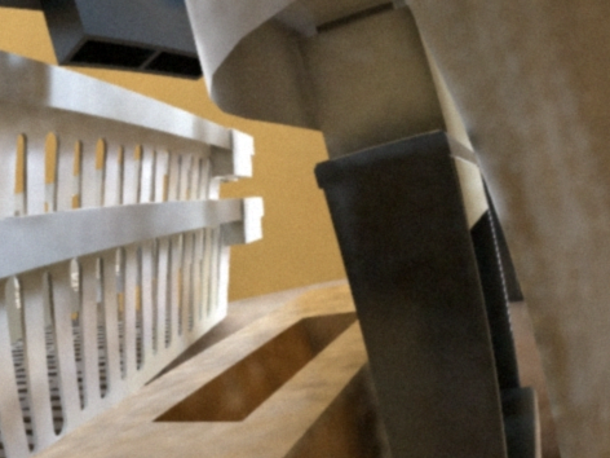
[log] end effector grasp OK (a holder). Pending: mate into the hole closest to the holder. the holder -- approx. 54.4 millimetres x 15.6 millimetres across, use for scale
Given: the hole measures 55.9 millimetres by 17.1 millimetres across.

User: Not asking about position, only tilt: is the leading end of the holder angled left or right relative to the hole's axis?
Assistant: Right
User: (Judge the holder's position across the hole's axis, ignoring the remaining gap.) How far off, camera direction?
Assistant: 9.3 mm too far from the camera.
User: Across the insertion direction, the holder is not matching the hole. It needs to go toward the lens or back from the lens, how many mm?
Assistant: Toward the lens, 9.3 mm.
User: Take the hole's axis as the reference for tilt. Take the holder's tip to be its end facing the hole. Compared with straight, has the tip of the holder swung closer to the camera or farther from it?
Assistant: closer
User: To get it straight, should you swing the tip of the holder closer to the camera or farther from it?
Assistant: farther
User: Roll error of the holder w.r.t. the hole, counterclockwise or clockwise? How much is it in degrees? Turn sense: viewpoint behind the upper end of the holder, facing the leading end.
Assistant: 4° clockwise
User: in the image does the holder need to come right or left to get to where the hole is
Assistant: right
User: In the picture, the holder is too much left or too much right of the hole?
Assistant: Too much left
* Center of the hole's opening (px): (281, 353)
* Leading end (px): (149, 59)
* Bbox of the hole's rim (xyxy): [150, 309, 369, 421]
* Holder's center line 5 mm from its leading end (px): (142, 41)
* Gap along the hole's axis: 63.2 mm
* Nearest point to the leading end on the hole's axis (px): (203, 28)
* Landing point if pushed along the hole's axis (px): (223, 357)
